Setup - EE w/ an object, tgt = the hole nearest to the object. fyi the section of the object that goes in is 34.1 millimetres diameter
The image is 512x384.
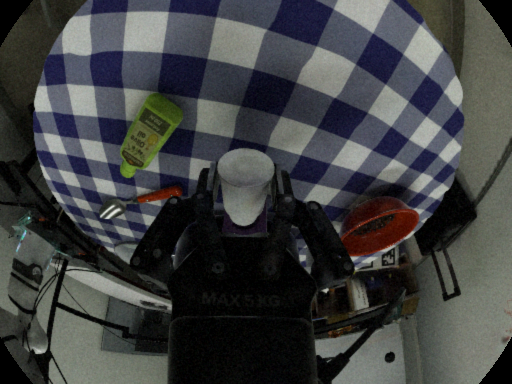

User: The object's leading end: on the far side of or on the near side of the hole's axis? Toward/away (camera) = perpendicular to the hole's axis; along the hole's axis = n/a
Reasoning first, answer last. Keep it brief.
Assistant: Leading end at (243, 215), hole at (245, 217)
Gap along the axis ≈ 36.5 mm
Pushed straight in, it lands at (247, 231)
Its miss has a component of 14.8 px to the near side
Scale that way ≈ 0.68 px/mm
Offset = 14.8 / 0.68 = 21.8 mm
Answer: Near side

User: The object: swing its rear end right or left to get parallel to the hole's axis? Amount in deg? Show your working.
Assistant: Leading end at (243, 215)
50 mm back along its center line: (245, 182)
If it were straight, that would be at (235, 182)
The difference has a component of 9.0 px right
At about 1.15 px/mm, that's 9.0 / 1.15 = 7.8 mm
Its rear end leans asin(7.8 / 50) = 9° that way, so its leading end points left
Answer: Left, 9°
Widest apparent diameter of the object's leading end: 26 px
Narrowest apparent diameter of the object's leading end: 22 px
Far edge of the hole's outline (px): (242, 205)
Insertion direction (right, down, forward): [0.08, 0.65, 0.76]
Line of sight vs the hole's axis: 34°
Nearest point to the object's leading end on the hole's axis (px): (241, 199)
